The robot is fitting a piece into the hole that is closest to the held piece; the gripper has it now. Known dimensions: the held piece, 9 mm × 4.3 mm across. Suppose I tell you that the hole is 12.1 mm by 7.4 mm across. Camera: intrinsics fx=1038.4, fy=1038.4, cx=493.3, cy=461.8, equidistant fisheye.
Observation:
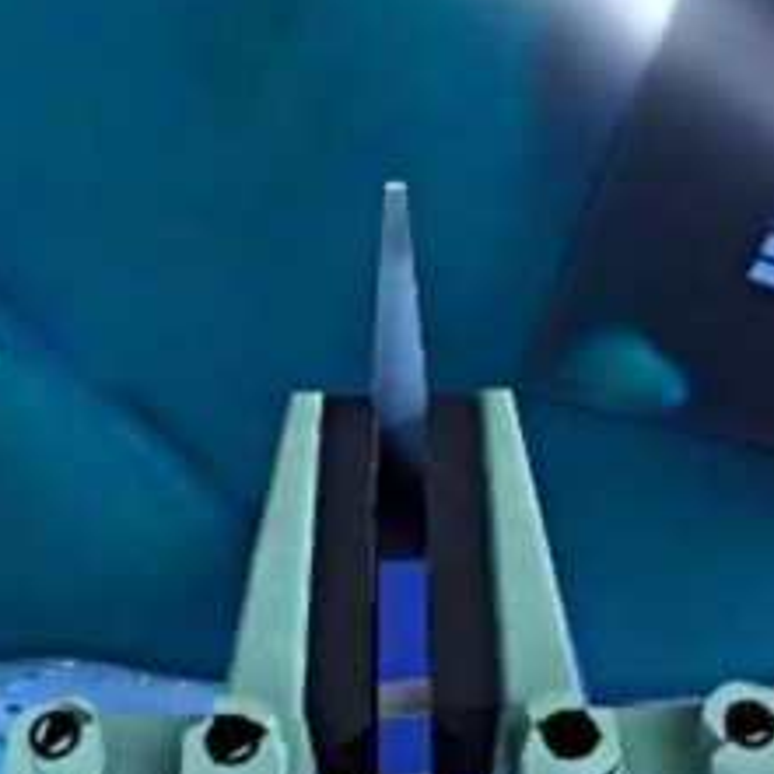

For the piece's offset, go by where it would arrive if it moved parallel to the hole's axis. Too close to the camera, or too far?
Too far.
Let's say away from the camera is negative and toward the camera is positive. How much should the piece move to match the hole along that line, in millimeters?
+2 mm
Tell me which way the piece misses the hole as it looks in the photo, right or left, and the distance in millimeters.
Right, 2 millimeters
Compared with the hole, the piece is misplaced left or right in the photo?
Right
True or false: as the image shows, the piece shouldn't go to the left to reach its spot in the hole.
False
